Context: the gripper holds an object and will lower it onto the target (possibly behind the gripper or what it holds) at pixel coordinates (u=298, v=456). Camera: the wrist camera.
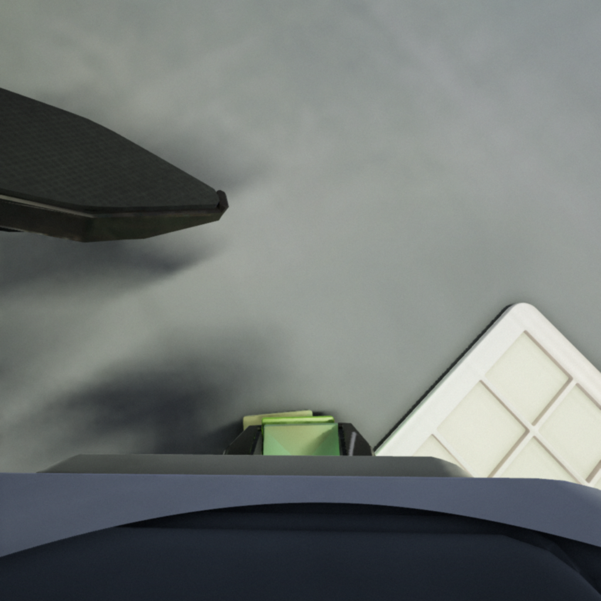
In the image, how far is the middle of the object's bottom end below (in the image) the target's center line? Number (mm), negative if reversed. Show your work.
Leading end at (301, 462), target at (298, 456)
Gap along the axis ≈ 2.9 mm
Pushed straight on, it lands at (300, 460)
Its miss has a component of 4.3 px down in the image
Scale that way ≈ 2.96 px/mm
Offset = 4.3 / 2.96 = 1.5 mm
Final answer: 1.5
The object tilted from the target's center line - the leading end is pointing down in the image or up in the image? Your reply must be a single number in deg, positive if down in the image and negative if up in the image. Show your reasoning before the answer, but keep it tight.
Leading end at (301, 462)
10 mm back along its center line: (305, 472)
If it were straight, that would be at (304, 469)
The difference has a component of 3.3 px down in the image
At about 3.29 px/mm, that's 3.3 / 3.29 = 1.0 mm
Its back end leans asin(1.0 / 10) = 6° that way, so its leading end points up in the image
Final answer: -6
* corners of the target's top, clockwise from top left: (261, 418), (334, 416), (336, 494), (260, 498)
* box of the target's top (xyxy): [260, 416, 336, 498]
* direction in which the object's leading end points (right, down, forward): [-0.14, 0.09, 0.99]
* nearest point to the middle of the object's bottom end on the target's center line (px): (299, 457)
